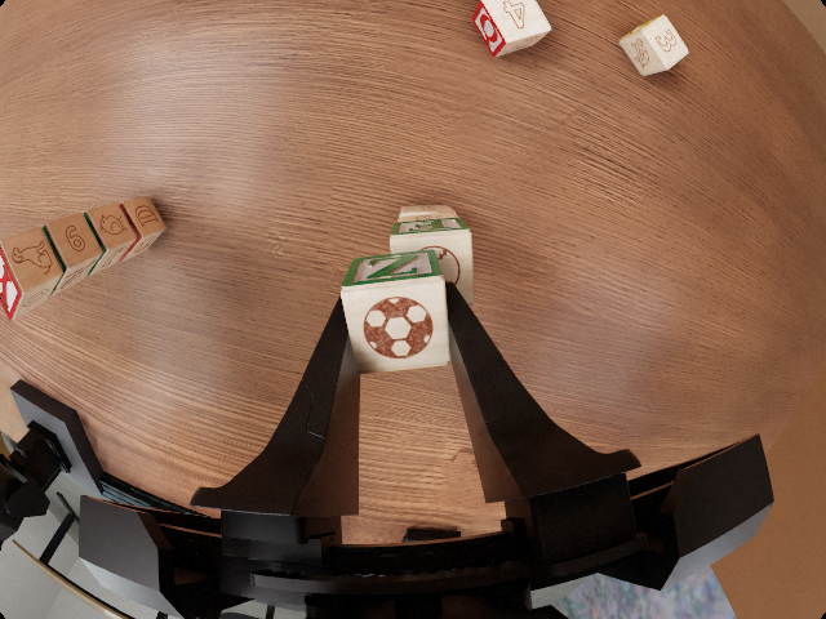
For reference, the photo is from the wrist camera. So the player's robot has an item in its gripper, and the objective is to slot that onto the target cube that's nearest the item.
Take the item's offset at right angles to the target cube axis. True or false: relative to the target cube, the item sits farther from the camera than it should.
True

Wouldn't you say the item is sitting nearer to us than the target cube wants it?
No

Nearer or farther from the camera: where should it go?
nearer

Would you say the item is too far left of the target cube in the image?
Yes

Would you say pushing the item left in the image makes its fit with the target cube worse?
Yes
